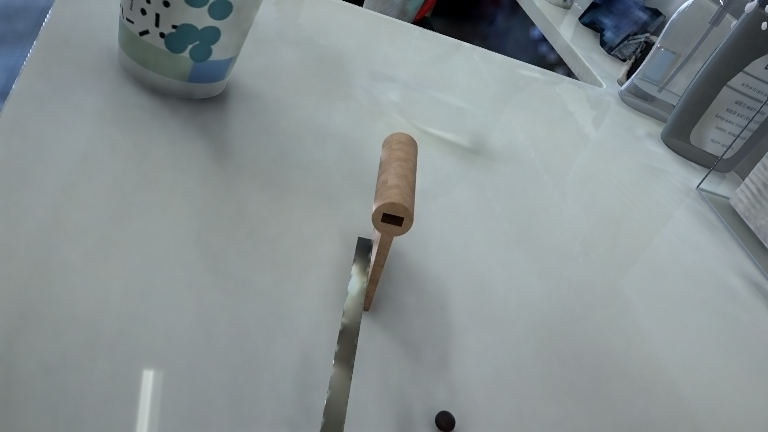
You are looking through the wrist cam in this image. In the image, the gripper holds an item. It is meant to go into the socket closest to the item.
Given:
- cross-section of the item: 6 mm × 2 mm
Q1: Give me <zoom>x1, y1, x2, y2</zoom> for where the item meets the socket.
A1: <zoom>270, 170, 440, 340</zoom>
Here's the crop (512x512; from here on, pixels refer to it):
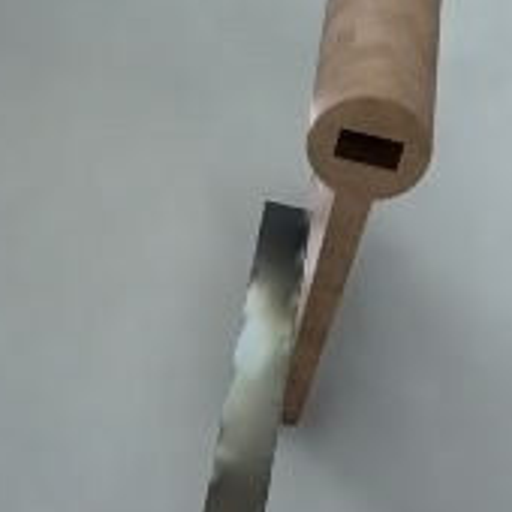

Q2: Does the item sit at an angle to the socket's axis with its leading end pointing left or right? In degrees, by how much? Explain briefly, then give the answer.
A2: Leading end at (287, 212)
50 mm back along its center line: (239, 482)
If it were straight, that would be at (243, 496)
The difference has a component of 5.7 px left
At about 9.82 px/mm, that's 5.7 / 9.82 = 0.6 mm
Its tail end leans asin(0.6 / 50) = 1° that way, so its leading end points right
Answer: right, 1°

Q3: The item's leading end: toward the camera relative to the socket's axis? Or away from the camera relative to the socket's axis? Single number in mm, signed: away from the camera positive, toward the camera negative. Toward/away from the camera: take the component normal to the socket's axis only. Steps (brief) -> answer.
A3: Leading end at (287, 212), socket at (368, 150)
Gap along the axis ≈ 23.5 mm
Pushed straight in, it lands at (303, 107)
Its miss has a component of 33.9 px toward the camera
Scale that way ≈ 6.33 px/mm
Offset = 33.9 / 6.33 = 5.4 mm
Answer: -5.4

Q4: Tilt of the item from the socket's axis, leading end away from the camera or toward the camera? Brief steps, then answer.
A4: If it were straight, the item would be seen about 36° from end-on
It's seen about 34° from end-on
Its tail end leans 36 - 34 = 2° toward the camera, so its leading end points away from the camera
Answer: away

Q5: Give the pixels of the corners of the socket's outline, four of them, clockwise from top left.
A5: (340, 128), (405, 143), (396, 171), (332, 156)

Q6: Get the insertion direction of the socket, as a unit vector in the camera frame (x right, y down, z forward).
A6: [0.07, -0.55, 0.83]

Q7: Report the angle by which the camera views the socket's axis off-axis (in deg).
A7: 34°

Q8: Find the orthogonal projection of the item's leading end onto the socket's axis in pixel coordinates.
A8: (357, 256)
